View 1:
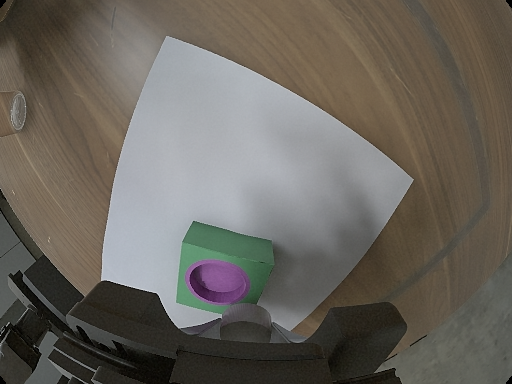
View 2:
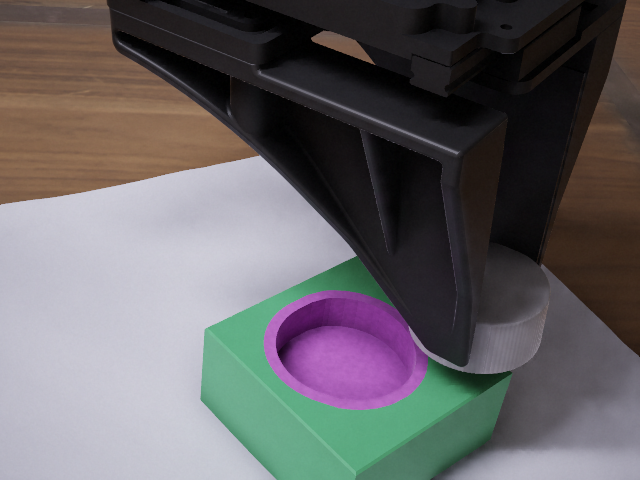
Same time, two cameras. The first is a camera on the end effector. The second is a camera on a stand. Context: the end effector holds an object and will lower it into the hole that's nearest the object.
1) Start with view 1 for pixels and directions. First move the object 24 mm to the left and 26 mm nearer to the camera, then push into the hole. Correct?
Not yet. Tilt the object's tail end 5° further from the camera, pivoting on its leading end. Then make that move, and guide it straight in.
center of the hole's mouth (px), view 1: x=217, y=284
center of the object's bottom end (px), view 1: x=247, y=319
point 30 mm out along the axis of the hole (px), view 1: x=210, y=317
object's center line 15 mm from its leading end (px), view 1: x=246, y=334
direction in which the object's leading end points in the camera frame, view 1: [0.01, -0.26, 0.96]
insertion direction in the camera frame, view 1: [-0.01, -0.35, 0.94]
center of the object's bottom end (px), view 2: x=477, y=329
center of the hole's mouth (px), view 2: x=346, y=346
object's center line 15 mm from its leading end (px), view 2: x=483, y=287
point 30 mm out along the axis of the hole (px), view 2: x=361, y=265
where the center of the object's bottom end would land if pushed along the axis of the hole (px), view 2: x=470, y=352
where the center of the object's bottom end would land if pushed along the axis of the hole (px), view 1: x=247, y=310
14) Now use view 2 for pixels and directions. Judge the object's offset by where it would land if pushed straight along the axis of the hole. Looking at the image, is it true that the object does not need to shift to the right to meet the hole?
Yes
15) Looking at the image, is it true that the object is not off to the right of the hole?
No
